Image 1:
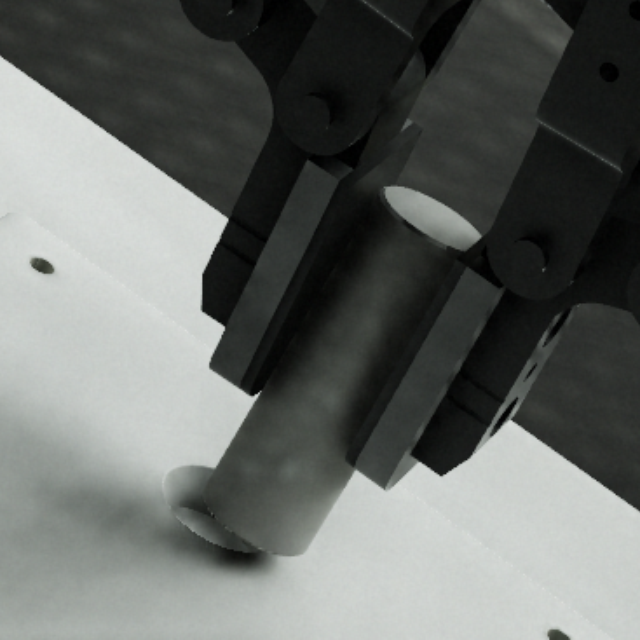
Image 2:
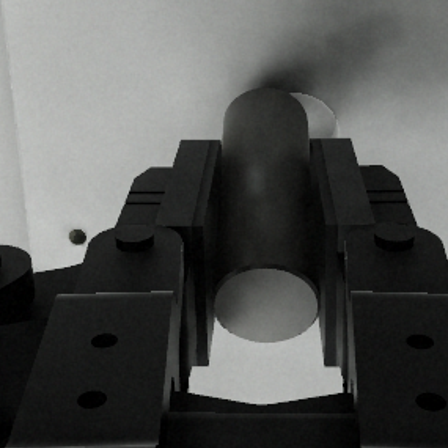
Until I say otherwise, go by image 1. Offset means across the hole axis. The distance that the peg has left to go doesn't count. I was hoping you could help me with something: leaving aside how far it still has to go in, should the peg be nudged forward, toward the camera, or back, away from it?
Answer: back
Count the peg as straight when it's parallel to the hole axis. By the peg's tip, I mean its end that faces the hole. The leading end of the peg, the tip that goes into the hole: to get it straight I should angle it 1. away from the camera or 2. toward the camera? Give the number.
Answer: 1
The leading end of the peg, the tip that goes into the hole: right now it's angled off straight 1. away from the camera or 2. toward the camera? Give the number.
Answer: 2
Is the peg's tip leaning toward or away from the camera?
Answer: It's leaning toward the camera.
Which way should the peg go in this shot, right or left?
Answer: It should go left.
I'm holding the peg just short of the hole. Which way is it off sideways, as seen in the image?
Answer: Right.
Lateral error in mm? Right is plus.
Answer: 4.7 mm
